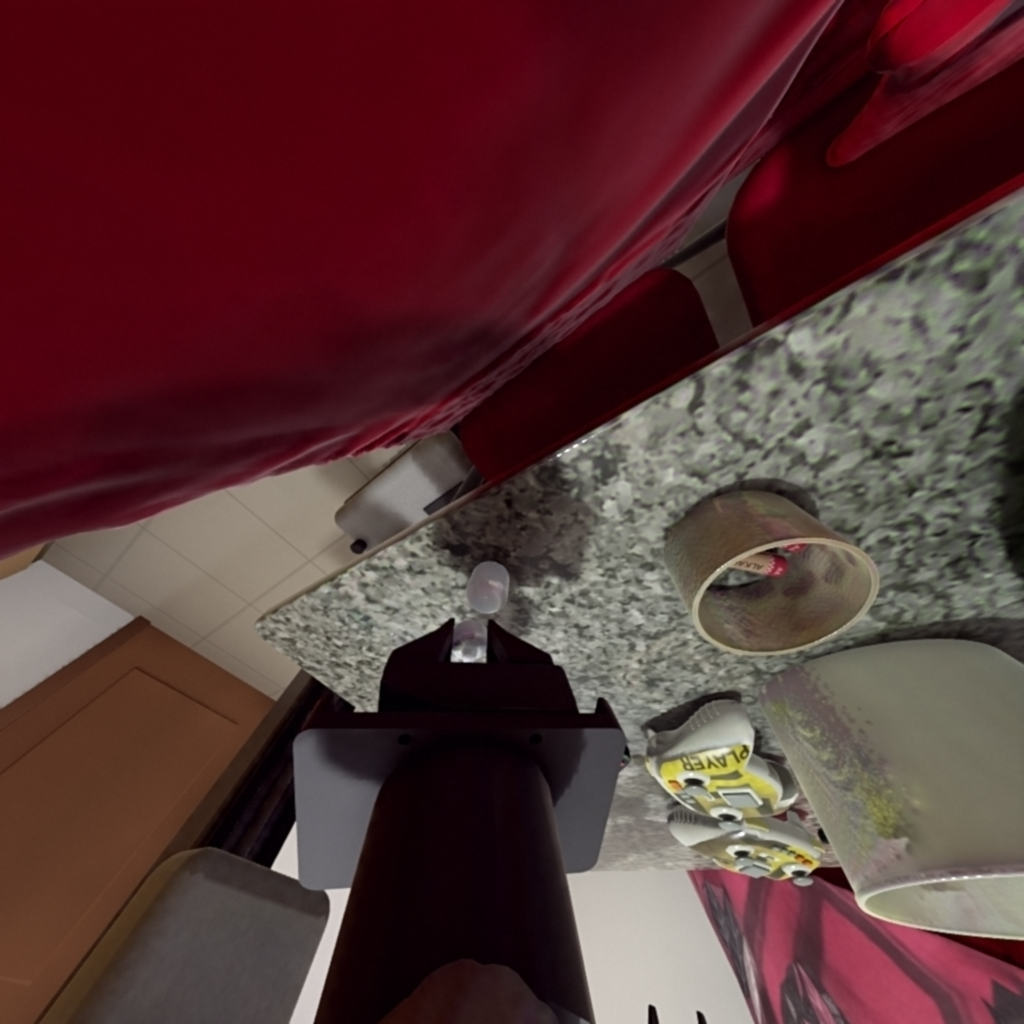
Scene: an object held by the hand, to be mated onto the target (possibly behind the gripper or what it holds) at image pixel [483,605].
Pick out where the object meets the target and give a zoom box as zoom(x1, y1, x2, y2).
zoom(430, 570, 530, 670)
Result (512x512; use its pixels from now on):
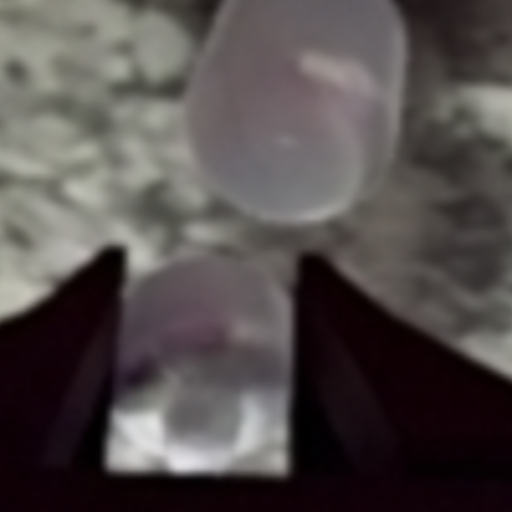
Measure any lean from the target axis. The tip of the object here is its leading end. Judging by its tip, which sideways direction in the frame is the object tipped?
Left
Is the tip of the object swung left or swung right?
It's swung left.
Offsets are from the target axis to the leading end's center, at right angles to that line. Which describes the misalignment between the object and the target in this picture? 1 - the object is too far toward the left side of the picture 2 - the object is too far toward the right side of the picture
1
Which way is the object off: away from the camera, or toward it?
away
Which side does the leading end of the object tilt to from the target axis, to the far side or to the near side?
far side
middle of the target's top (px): (275,180)
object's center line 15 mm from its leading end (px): (201,414)
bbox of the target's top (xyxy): [213, 132, 338, 225]
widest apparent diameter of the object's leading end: 178 px
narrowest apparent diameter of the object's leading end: 132 px
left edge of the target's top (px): (212,163)
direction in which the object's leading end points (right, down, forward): [-0.09, -0.42, 0.91]
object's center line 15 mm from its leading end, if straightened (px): (178,422)
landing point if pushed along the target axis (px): (229,234)
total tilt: 12.3°
